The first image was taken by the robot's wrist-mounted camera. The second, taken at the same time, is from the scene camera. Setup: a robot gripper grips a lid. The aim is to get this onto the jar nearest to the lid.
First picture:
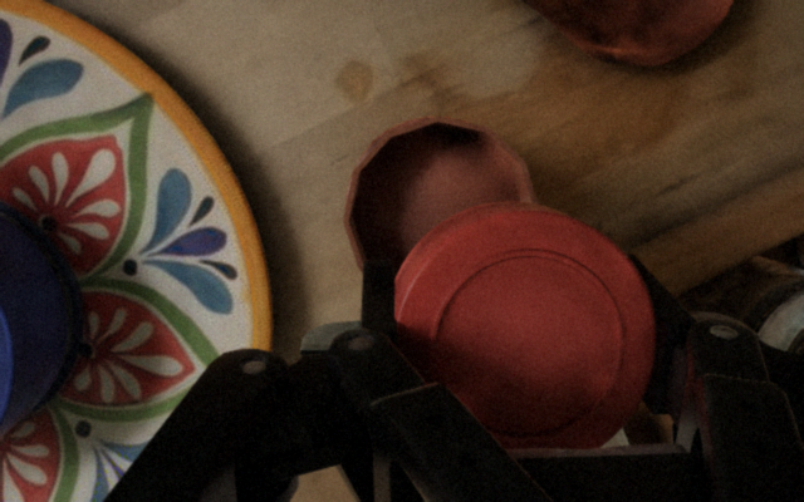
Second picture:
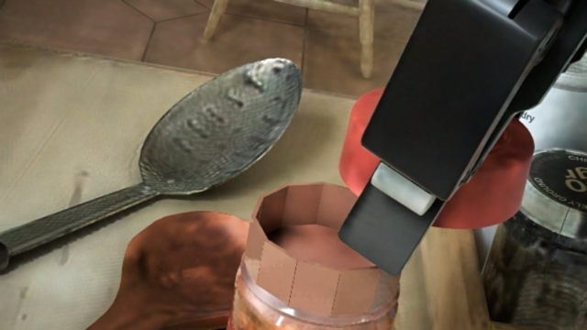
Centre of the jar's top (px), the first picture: x=441, y=216
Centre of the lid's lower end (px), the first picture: x=507, y=323
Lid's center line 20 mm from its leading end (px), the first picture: x=527, y=345
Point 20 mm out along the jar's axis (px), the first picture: x=448, y=224
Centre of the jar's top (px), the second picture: x=331, y=224
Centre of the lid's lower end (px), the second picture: x=429, y=180
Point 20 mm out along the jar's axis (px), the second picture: x=343, y=168
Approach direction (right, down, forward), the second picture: [-0.16, 0.86, 0.49]
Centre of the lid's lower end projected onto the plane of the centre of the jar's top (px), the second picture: x=416, y=233
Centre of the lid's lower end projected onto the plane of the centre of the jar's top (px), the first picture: x=494, y=304
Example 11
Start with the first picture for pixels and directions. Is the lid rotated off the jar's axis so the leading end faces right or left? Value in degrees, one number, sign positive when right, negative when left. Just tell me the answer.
-1.1
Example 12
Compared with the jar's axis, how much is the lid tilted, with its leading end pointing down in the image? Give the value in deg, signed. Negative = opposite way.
+1.4
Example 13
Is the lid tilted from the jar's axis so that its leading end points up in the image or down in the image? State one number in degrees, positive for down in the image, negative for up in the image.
+1.4
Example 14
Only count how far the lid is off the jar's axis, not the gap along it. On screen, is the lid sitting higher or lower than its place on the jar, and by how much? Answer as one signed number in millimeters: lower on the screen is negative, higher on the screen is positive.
-23 mm
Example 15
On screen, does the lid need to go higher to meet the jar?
Yes
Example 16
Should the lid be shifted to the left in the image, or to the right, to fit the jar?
It should be shifted to the left.
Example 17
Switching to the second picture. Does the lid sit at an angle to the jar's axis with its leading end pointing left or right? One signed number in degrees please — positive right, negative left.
+1.0
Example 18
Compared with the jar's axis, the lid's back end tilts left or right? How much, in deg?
Left, 1.0°
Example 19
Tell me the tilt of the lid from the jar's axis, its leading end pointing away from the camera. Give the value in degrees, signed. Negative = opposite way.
-1.5
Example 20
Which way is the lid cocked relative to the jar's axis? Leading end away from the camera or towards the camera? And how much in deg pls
Towards, 1.5°
